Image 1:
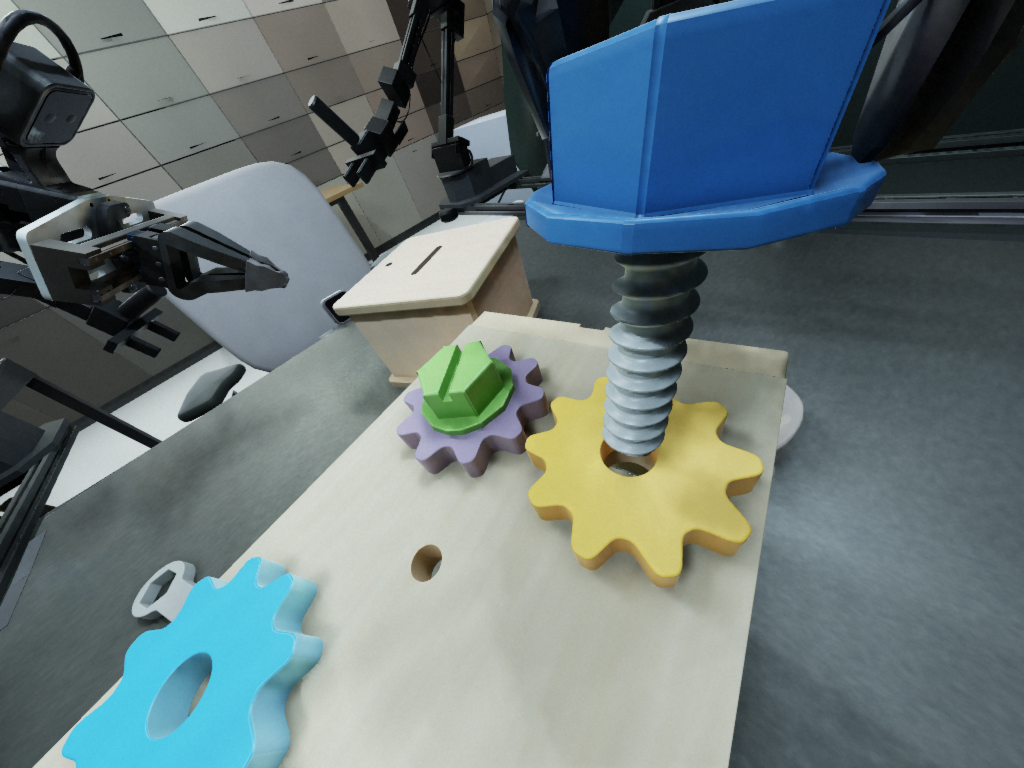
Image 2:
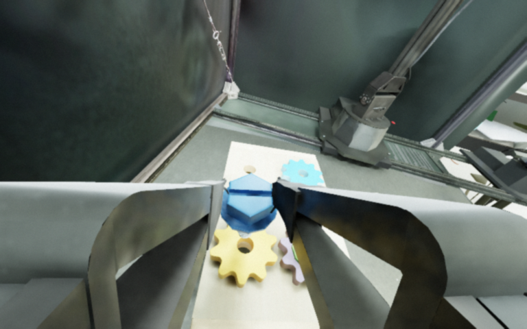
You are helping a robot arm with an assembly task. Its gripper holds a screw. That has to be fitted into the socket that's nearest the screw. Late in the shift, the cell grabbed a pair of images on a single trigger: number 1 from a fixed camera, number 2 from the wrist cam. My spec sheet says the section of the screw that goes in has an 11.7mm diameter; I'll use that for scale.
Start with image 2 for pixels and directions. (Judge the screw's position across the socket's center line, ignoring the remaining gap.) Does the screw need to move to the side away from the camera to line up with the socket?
No

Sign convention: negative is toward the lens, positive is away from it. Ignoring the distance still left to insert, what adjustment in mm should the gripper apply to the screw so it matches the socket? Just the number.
-3.7

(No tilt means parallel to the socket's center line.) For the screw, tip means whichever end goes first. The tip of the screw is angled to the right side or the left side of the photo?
It is angled to the right side.

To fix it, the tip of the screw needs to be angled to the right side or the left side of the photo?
It needs to be angled to the left side.

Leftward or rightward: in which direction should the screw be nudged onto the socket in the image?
Rightward

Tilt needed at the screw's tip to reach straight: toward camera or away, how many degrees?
Toward, 9°
